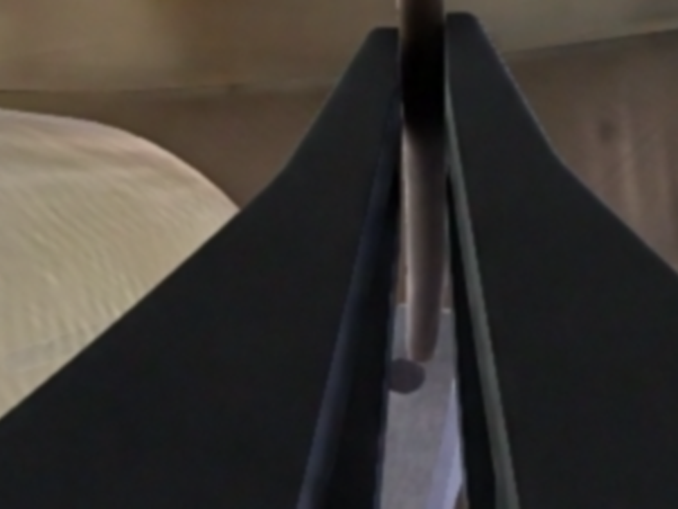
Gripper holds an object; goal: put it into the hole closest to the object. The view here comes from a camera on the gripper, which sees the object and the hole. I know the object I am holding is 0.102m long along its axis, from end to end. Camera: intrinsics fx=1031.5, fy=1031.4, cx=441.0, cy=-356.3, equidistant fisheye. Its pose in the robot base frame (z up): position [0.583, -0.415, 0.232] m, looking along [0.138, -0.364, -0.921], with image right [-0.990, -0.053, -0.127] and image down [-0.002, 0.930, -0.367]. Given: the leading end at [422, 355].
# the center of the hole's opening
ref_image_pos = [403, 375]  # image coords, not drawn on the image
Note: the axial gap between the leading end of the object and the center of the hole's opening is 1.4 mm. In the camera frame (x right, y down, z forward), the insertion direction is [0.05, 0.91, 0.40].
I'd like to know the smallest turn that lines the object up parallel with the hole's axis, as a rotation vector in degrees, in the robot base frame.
[1, 2, 2]
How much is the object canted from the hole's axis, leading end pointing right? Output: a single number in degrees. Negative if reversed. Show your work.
Leading end at [422, 355]
50 mm back along its center line: [418, 192]
If it were straight, that would be at [395, 185]
The difference has a component of 21.0 px right
At about 7.9 px/mm, that's 21.0 / 7.9 = 2.7 mm
Its back end leans asin(2.7 / 50) = 3° that way, so its leading end points left
Answer: -3
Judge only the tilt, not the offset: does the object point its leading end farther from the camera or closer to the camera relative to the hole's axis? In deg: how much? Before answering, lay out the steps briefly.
If it were straight, the object would be seen about 27° from end-on
It's seen about 25° from end-on
Its back end leans 27 - 25 = 2° closer to the camera, so its leading end points farther from the camera
Answer: 2° farther
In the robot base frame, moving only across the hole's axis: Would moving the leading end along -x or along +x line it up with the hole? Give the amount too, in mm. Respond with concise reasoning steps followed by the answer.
Move right ≈ -3.6 mm, along [-0.96, -0.21, -0.20]
Move farther from the camera ≈ -2.6 mm, along [0.29, -0.68, -0.67]
x: -3.6 × -0.96 + -2.6 × 0.29 = 2.7 mm
Answer: 2.7 mm +x
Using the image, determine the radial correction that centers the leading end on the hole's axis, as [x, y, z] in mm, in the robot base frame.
[2.7, 2.6, 2.5]
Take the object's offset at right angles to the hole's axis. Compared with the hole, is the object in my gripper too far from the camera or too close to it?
It's too far from the camera.
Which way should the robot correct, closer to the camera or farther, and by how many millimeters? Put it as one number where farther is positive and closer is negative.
-2.6 mm
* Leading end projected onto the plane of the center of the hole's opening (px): [422, 359]
